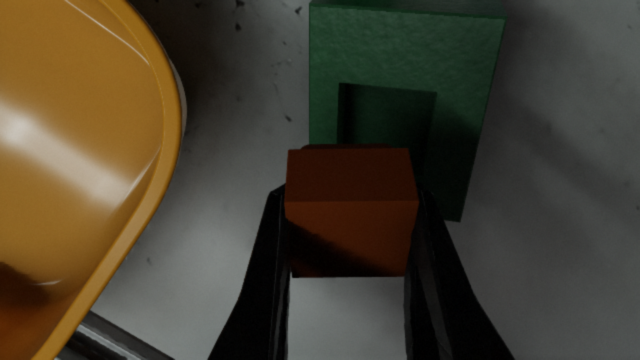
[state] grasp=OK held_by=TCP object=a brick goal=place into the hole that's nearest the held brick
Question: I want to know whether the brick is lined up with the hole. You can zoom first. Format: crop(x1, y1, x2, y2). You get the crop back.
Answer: crop(270, 0, 580, 310)
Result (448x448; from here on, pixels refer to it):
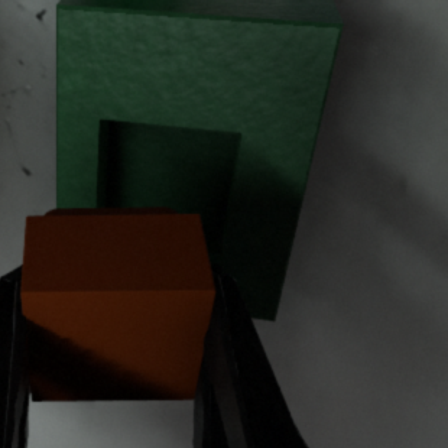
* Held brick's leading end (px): (109, 256)
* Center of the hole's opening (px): (163, 189)
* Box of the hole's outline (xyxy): [94, 119, 242, 255]
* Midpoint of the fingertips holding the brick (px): (112, 287)
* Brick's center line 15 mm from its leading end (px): (112, 312)
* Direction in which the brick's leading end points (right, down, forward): [0.00, -0.71, 0.71]
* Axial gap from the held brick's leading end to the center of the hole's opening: 38.5 mm
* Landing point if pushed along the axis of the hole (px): (136, 175)

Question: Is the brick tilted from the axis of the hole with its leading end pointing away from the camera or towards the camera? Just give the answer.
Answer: Towards

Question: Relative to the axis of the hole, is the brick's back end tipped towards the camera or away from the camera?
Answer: Away

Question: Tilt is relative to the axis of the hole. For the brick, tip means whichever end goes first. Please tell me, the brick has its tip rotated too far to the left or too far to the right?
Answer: Too far to the left.

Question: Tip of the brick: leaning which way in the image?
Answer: Left

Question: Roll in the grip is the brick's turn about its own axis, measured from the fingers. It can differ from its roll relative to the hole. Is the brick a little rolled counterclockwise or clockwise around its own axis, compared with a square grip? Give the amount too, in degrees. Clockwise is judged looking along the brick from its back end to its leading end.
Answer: 0°

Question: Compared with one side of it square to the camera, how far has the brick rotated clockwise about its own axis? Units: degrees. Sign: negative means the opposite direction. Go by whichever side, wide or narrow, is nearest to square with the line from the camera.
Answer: 4

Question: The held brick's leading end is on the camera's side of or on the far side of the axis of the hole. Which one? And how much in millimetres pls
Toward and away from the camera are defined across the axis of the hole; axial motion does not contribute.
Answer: Camera's side, 1.8 mm

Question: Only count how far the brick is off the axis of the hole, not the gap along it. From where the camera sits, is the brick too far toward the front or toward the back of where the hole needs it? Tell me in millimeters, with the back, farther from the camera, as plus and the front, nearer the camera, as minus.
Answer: -1.8 mm
